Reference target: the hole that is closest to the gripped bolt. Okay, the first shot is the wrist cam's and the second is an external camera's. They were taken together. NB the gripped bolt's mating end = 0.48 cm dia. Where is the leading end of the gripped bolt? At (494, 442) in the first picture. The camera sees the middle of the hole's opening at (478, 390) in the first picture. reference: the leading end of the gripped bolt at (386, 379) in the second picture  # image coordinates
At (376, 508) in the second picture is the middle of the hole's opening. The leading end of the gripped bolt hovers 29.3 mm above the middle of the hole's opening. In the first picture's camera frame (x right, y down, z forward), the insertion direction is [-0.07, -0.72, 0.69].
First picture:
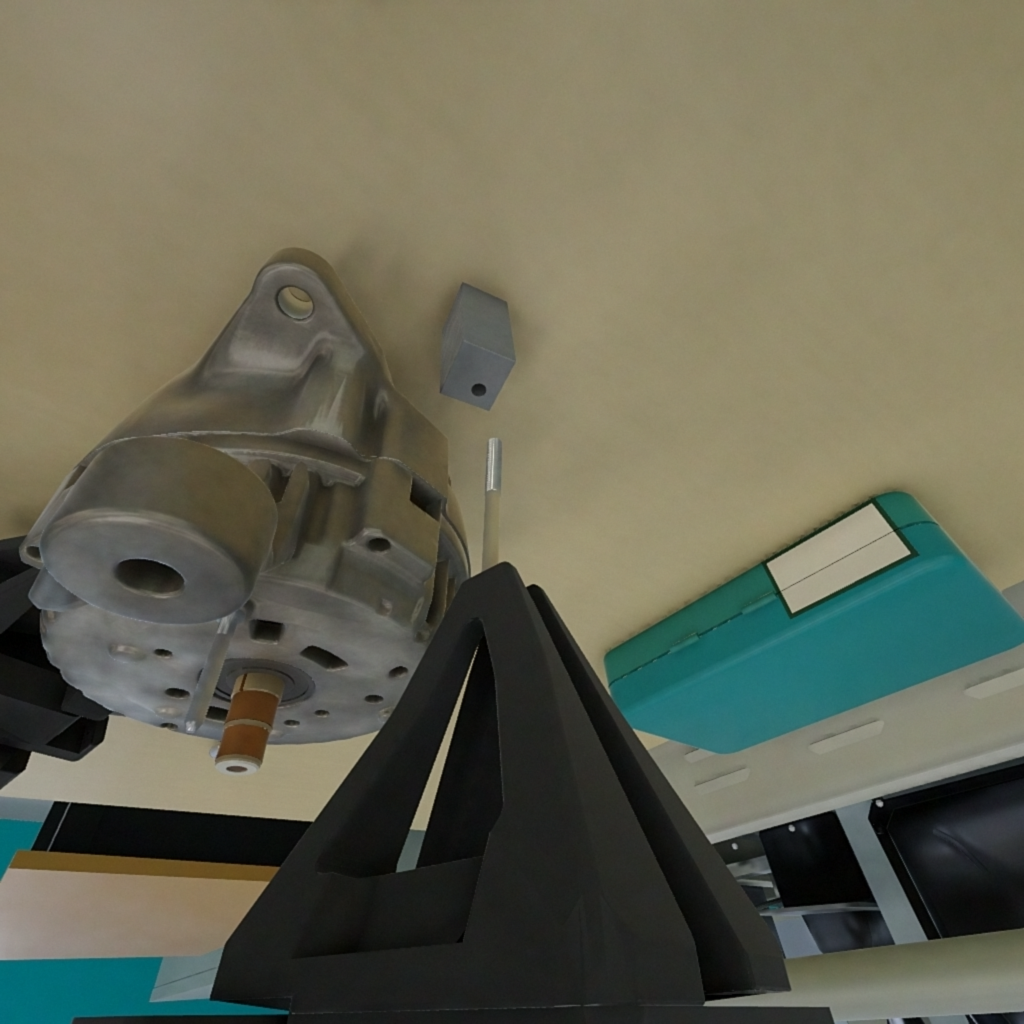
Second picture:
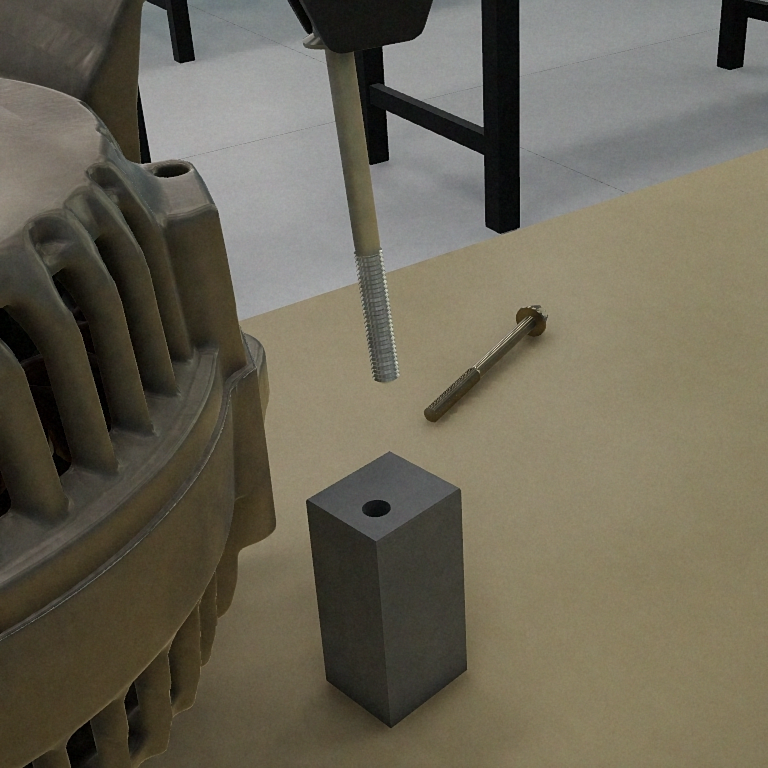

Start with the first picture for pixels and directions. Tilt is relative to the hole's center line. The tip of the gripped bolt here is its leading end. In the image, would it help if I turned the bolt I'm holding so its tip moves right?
No

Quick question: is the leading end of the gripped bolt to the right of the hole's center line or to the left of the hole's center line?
Right

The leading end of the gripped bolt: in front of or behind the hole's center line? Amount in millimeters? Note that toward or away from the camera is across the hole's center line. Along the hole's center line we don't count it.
Behind, 0.9 mm

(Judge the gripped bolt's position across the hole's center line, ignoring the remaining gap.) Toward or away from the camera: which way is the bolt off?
Away from the camera
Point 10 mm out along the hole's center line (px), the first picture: (479, 406)
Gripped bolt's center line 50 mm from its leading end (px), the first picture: (490, 565)
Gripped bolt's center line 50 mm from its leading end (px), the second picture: (345, 96)
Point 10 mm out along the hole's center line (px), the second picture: (372, 464)
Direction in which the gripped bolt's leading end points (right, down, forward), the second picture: [0.13, 0.87, 0.48]
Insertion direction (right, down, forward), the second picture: [0.06, 0.86, 0.51]
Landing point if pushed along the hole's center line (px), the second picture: (395, 514)
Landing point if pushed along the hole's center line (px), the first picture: (490, 391)

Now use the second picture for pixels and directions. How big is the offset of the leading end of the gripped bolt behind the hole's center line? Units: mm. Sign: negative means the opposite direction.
-2.4

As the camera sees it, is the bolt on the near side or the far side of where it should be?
the near side
